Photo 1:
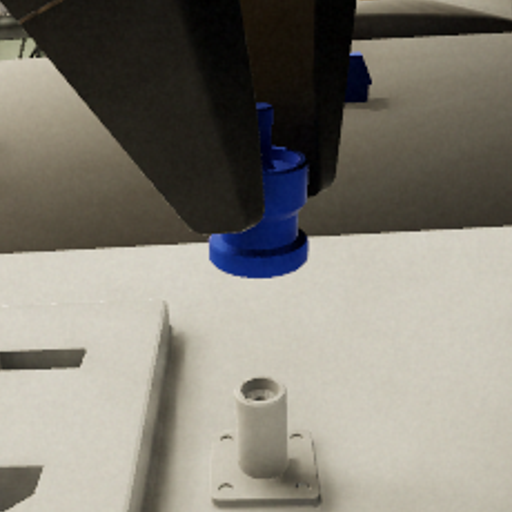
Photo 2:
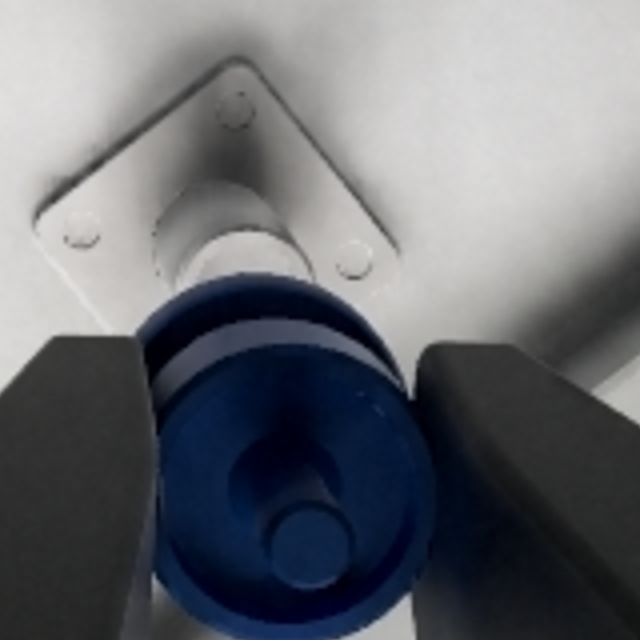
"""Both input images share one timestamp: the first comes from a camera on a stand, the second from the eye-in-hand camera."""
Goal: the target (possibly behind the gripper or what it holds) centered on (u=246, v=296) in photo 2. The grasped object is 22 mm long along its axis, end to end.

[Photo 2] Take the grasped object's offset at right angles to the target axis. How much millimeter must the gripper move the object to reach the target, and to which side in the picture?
2.3 mm to the right
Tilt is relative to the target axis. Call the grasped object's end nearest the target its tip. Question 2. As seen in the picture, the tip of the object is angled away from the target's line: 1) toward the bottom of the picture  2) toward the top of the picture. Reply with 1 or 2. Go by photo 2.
1
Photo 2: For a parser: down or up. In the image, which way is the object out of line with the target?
down
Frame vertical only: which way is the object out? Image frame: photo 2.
Toward the bottom
